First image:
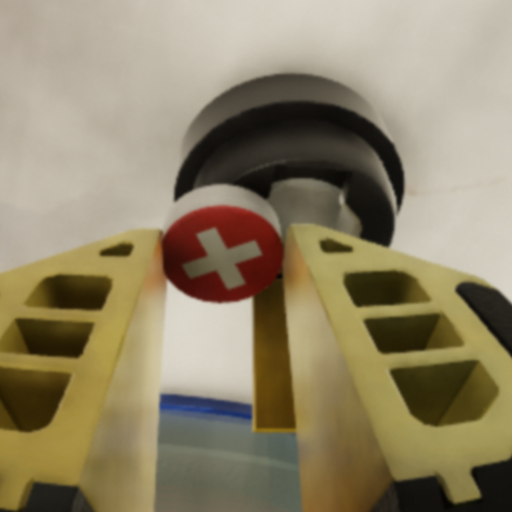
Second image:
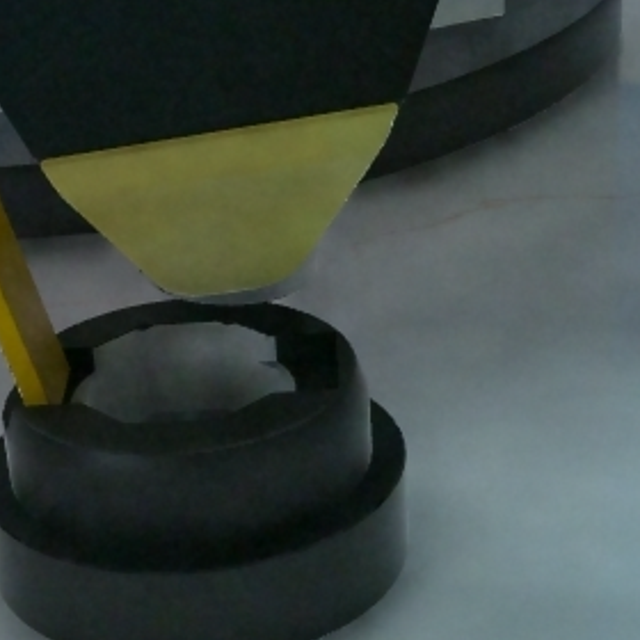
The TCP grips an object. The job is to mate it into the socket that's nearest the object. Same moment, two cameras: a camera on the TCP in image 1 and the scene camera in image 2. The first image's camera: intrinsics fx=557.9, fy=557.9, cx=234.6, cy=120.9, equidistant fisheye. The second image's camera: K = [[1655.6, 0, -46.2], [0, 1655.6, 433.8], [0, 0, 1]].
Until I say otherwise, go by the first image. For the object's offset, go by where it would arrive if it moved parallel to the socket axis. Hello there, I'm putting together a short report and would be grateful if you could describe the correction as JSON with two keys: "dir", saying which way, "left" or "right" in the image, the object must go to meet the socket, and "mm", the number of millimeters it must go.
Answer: {"dir": "right", "mm": 15.0}
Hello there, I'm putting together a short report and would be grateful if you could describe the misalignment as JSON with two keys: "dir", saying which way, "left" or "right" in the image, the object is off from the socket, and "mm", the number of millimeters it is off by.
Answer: {"dir": "left", "mm": 15.0}
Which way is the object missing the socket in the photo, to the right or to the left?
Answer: It's missing it to the left.
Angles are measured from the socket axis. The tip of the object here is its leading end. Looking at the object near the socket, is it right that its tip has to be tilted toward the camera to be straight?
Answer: Yes
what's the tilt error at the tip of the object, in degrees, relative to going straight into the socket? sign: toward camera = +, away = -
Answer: -5.4°
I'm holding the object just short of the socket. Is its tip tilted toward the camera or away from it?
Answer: Away from the camera.
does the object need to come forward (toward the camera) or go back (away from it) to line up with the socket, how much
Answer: back, 7.1 mm
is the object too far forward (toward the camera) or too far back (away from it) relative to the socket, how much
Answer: too far forward, 7.1 mm
